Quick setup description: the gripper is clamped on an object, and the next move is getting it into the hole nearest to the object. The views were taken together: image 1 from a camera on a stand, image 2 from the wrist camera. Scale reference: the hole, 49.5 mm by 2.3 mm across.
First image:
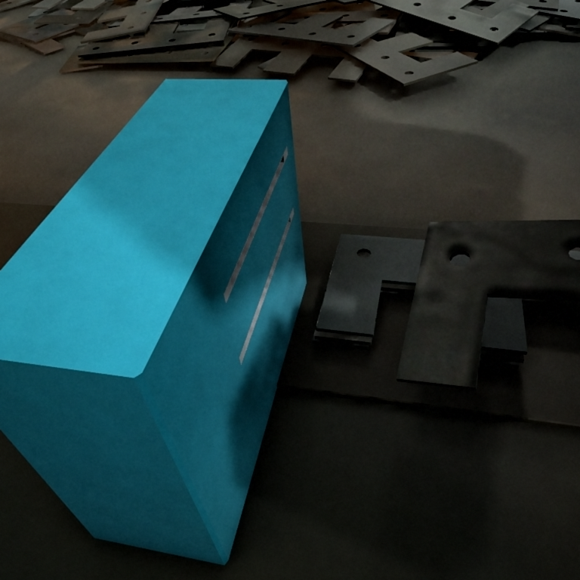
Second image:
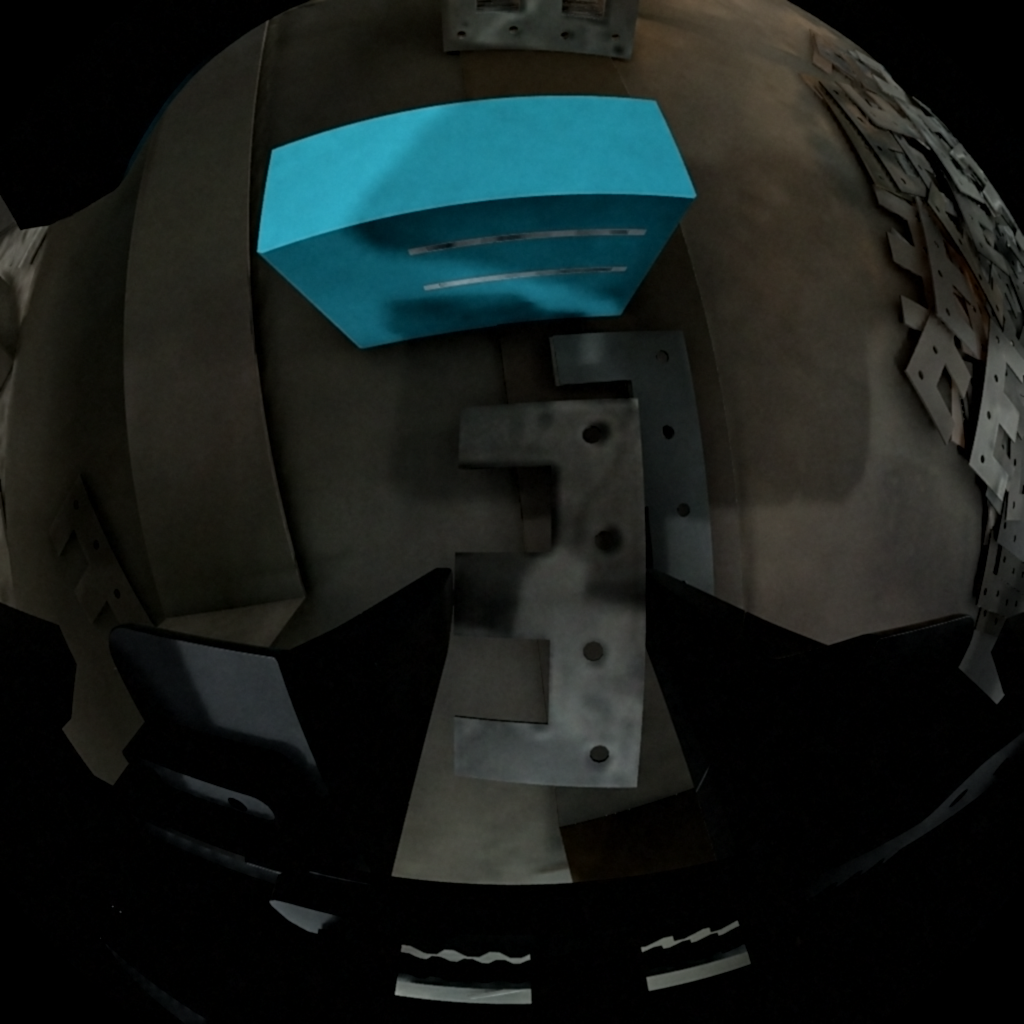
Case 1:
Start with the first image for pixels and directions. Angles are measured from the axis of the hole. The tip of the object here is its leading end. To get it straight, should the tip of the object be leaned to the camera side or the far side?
Lean it 14° to the camera side.

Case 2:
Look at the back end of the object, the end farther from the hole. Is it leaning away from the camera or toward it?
Toward it

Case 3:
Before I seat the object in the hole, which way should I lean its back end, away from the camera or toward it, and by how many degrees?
Away from the camera, by 14 degrees.

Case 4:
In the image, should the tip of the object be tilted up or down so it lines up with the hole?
up

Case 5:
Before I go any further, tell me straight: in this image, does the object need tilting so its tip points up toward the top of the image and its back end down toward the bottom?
Yes

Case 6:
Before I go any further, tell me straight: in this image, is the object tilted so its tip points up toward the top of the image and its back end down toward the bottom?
No

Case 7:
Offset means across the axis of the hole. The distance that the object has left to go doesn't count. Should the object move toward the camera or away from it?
toward

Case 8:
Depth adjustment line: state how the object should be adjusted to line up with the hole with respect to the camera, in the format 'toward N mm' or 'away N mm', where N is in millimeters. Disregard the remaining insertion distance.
toward 2.5 mm

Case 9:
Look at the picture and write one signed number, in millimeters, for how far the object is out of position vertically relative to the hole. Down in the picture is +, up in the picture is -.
+1.8 mm

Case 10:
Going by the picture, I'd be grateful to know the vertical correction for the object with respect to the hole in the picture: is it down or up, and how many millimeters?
Up, 1.8 mm
